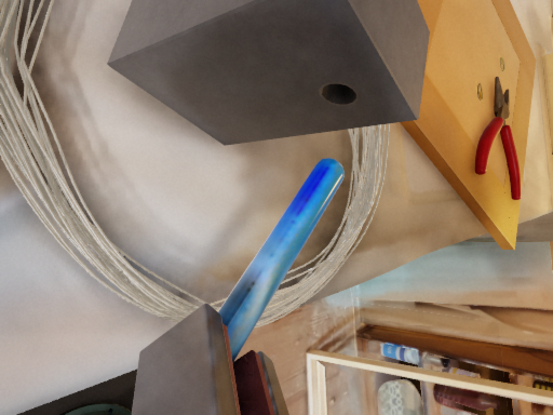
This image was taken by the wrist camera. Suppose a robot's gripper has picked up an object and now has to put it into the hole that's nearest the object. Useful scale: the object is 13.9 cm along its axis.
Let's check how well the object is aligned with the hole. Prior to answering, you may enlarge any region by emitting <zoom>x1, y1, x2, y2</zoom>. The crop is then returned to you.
<zoom>190, 0, 480, 290</zoom>
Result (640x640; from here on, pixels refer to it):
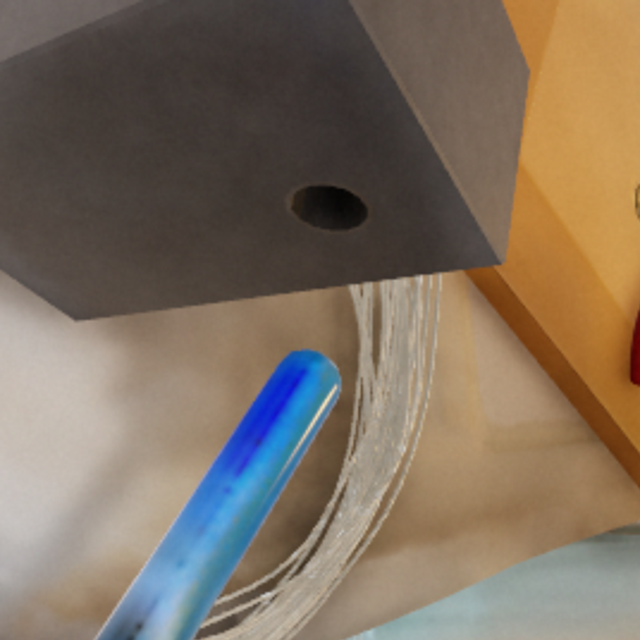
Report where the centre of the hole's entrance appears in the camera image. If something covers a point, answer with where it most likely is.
(328, 208)
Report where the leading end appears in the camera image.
(318, 366)
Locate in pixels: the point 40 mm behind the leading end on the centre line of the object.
(162, 608)
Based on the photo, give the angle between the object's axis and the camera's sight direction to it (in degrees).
52°
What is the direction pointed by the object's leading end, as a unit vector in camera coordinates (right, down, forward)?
[0.50, -0.73, 0.47]
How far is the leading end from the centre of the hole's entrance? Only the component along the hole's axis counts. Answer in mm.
25.0 mm
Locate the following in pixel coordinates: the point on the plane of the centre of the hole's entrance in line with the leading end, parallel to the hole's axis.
(348, 205)
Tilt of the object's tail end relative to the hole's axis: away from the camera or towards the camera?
Towards
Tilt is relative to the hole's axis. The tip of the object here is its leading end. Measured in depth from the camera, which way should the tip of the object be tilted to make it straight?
Toward the camera
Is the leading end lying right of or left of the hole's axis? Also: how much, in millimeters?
Right, 2.6 mm
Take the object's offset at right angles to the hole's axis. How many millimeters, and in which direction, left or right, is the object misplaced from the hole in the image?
2.6 mm, right
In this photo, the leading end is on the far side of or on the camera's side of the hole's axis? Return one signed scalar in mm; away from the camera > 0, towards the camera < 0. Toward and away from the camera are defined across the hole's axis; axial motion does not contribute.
-1.6
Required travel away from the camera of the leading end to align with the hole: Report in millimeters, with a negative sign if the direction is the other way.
+1.6
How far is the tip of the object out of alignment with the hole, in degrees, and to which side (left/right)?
18 degrees, right
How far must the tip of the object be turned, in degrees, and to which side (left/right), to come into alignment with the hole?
18 degrees, left
